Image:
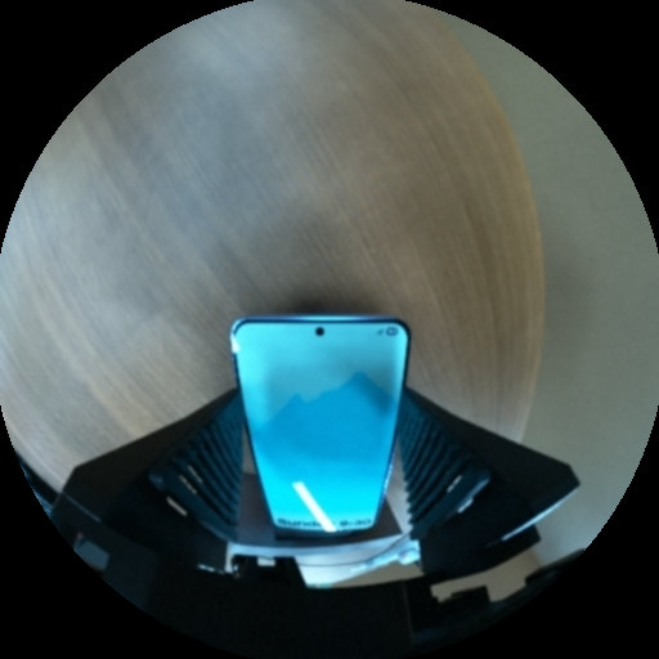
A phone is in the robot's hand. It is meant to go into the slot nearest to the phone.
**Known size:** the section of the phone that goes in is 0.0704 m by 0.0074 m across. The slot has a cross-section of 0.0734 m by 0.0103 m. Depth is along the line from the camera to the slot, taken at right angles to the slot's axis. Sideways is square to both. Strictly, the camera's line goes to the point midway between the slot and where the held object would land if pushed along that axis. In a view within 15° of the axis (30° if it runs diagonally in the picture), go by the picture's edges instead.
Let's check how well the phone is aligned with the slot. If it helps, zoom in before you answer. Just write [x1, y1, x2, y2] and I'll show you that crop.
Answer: [190, 200, 600, 610]
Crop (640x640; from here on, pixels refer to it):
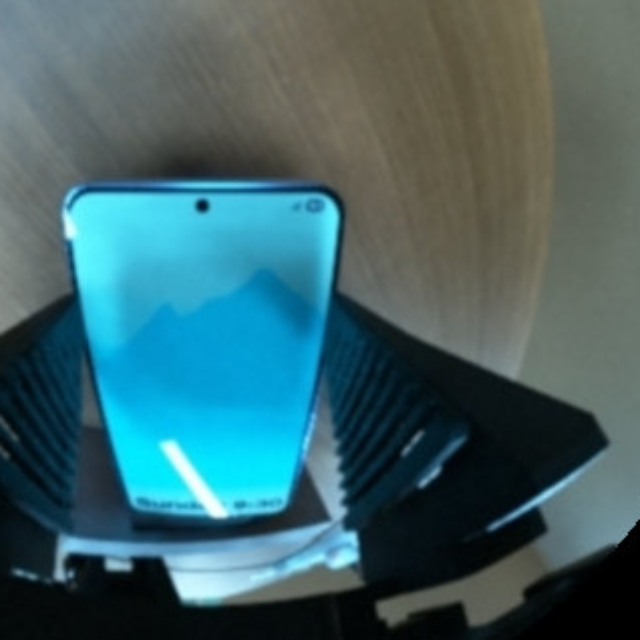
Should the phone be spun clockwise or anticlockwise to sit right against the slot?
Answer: anticlockwise
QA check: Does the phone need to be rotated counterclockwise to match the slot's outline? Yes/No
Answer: Yes
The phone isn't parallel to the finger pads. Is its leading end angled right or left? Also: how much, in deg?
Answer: 1 deg left
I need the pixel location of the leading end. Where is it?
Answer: (208, 510)
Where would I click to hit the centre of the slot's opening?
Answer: (204, 521)
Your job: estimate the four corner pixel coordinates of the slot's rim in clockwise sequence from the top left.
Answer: (129, 511), (264, 508), (269, 524), (132, 531)
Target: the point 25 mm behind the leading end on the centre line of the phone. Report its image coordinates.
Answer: (207, 483)
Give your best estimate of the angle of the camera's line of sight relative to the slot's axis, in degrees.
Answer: 34
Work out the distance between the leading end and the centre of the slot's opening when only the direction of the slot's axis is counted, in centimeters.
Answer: 1.4
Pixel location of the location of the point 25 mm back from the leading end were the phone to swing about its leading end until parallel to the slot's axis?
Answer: (234, 488)
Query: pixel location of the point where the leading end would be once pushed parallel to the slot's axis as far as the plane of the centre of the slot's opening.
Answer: (195, 519)
